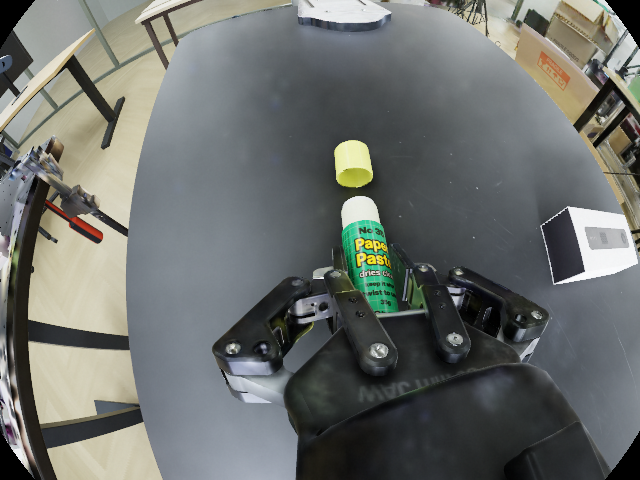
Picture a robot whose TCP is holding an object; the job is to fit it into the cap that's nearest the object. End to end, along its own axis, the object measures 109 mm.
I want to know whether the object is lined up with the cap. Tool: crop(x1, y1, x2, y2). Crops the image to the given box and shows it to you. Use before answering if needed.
crop(240, 130, 450, 340)
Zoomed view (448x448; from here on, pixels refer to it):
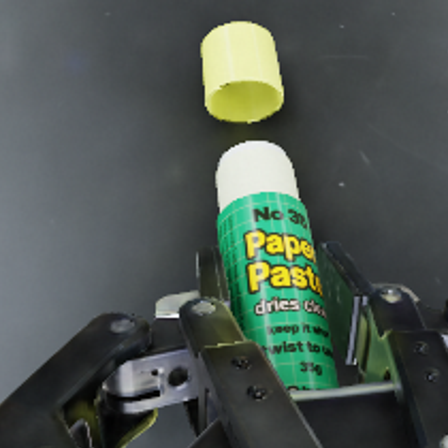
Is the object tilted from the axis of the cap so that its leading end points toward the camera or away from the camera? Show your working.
If it were straight, the object would be seen about 62° from end-on
It's seen about 49° from end-on
Its back end leans 62 - 49 = 13° toward the camera, so its leading end points away from the camera
So: Away
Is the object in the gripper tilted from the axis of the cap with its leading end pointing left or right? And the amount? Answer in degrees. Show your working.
Leading end at (252, 163)
50 mm back along its center line: (271, 287)
If it were straight, that would be at (266, 301)
The difference has a component of 6.0 px right
At about 3.18 px/mm, that's 6.0 / 3.18 = 1.9 mm
Its back end leans asin(1.9 / 50) = 2° that way, so its leading end points left
So: Left, 2 degrees
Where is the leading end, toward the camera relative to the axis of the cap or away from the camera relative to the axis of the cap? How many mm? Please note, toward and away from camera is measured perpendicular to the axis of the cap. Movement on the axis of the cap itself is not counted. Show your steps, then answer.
Leading end at (252, 163), cap at (245, 102)
Gap along the axis ≈ 29.4 mm
Pushed straight in, it lands at (244, 96)
Its miss has a component of 5.5 px toward the camera
Scale that way ≈ 1.47 px/mm
Offset = 5.5 / 1.47 = 3.7 mm
So: Toward, 3.7 mm
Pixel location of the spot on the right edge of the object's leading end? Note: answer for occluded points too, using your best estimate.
(287, 159)
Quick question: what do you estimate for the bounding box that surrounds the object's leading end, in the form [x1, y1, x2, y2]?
[218, 139, 287, 186]
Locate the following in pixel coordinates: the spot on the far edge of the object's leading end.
(255, 185)
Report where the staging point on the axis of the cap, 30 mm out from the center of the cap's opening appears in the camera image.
(253, 170)
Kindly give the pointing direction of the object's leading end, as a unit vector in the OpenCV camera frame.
[-0.03, -0.82, 0.56]
